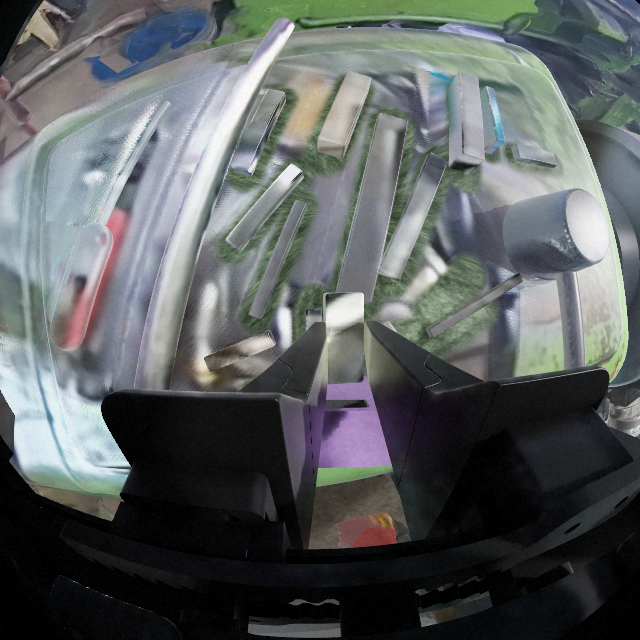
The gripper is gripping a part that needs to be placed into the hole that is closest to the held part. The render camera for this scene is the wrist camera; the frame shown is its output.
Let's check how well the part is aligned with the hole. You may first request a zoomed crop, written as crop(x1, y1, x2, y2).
crop(270, 280, 450, 460)
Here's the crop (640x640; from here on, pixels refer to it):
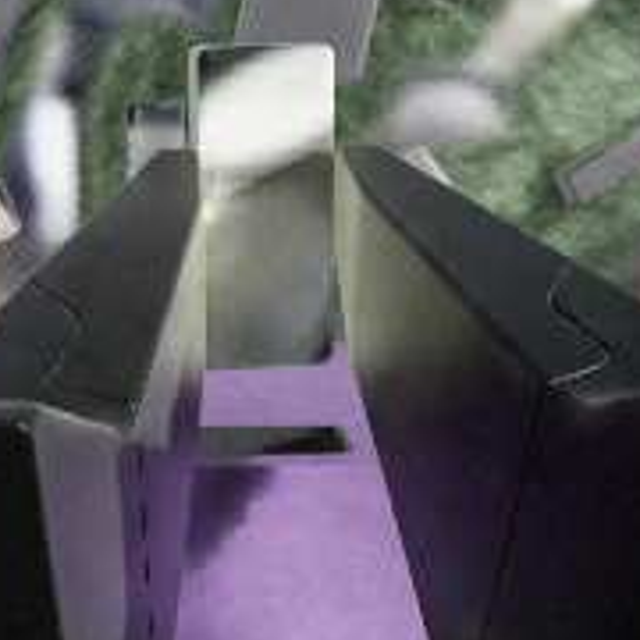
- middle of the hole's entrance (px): [262, 440]
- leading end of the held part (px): [263, 361]
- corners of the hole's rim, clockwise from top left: [181, 427], [333, 426], [348, 452], [183, 454]
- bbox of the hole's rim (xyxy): [181, 426, 348, 454]
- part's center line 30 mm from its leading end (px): [261, 75]
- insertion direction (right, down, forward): [-0.01, 1.00, 0.03]
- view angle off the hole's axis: 73.2 degrees
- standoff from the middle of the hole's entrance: 9.2 mm
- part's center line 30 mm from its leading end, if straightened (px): [267, 75]
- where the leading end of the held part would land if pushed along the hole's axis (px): [261, 444]
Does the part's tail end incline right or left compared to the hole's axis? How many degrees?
left, 1.2 degrees
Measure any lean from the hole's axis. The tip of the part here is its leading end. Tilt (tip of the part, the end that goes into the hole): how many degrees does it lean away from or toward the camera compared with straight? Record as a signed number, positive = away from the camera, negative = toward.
4.8°
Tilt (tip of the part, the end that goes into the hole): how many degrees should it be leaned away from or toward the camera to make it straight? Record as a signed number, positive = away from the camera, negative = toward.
-4.8°
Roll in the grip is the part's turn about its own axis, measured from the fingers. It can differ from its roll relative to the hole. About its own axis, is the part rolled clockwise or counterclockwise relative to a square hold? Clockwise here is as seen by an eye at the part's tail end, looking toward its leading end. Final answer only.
counterclockwise
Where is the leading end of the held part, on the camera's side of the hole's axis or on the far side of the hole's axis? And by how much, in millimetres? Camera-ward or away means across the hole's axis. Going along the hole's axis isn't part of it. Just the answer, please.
camera's side, 1.5 mm
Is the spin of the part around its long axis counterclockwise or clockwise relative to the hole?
counterclockwise
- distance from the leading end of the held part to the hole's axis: 1.5 mm
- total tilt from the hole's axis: 4.9 degrees
